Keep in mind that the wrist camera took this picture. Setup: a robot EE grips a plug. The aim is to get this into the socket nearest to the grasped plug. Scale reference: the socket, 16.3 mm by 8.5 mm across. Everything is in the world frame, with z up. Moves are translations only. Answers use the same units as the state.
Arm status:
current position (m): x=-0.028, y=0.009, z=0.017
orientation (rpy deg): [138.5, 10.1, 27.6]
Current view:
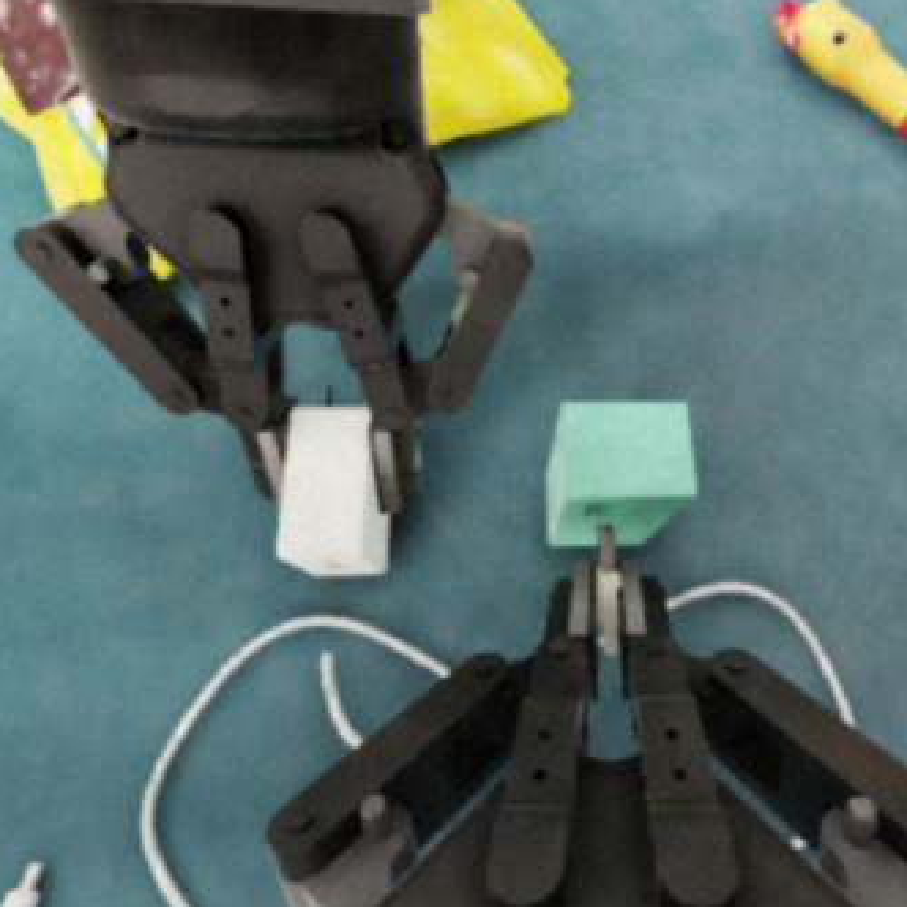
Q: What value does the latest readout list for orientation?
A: [138.5, 10.1, 27.6]
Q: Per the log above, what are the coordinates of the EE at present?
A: x=-0.028, y=0.009, z=0.017
